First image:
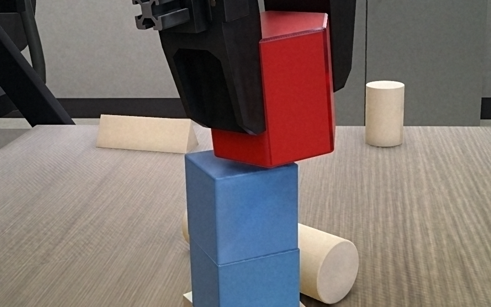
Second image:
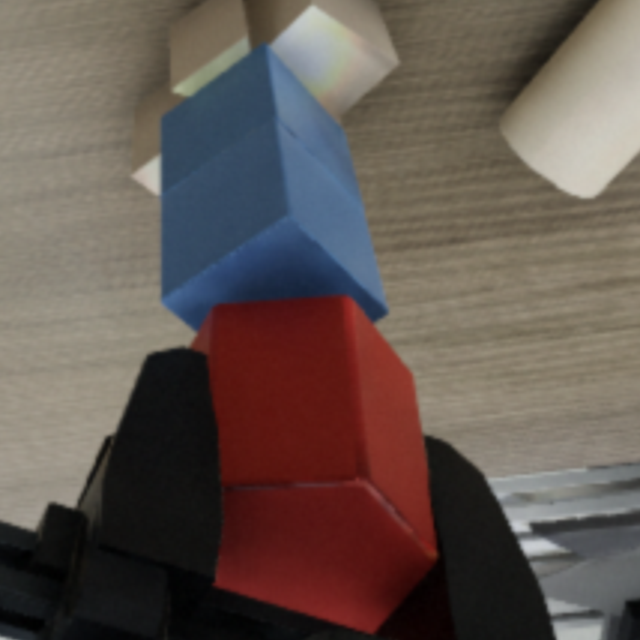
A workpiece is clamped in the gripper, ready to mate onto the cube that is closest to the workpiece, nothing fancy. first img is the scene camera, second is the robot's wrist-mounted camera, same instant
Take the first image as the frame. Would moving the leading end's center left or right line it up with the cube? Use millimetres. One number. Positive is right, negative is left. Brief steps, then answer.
Leading end at (276, 142), cube at (239, 158)
Gap along the axis ≈ 5.6 mm
Pushed straight on, it lands at (277, 158)
Its miss has a component of 37.3 px right
Scale that way ≈ 2.93 px/mm
Offset = 37.3 / 2.93 = 12.7 mm
Final answer: -12.7
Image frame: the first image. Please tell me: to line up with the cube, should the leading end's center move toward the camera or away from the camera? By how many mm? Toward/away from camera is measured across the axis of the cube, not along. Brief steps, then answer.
The first image: leading end at (276, 142), cube at (239, 158)
The second image: leading end at (289, 381), cube at (276, 309)
Let g be the gap along the axis, d the offset away from the first image's camera, and s the offset to the right in the first image
s ≈ 12.7 mm
In the first image it looks 4.9 mm out along the axis: 0.95 g + 0.3 d - 0.01 s = 4.9
In the second image it looks 0.7 mm across the axis (right is positive): 0.99 d + 0.13 s = 0.7
Solving: g = 5.6 mm, d = -1.0 mm
Final answer: 1.0 mm away
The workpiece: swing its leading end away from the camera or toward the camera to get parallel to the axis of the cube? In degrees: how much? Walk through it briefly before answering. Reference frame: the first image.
If it were straight, the workpiece would be seen about 74° from end-on
It's seen about 69° from end-on
Its back end leans 74 - 69 = 5° toward the camera, so its leading end points away from the camera
Final answer: 5 degrees toward
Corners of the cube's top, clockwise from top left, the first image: (182, 153), (261, 141), (299, 162), (214, 177)
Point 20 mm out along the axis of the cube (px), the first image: (237, 101)
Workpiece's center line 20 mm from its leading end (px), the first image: (271, 85)
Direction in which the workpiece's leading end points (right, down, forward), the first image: [0.10, 0.93, 0.37]
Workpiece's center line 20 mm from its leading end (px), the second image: (290, 466)
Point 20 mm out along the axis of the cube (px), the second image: (287, 393)
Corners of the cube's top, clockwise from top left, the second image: (156, 303), (290, 214), (393, 315), (263, 392)
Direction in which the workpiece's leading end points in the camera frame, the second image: [0.06, -0.57, 0.82]
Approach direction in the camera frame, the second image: [-0.03, -0.61, 0.79]
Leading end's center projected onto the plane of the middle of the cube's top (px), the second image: (286, 359)
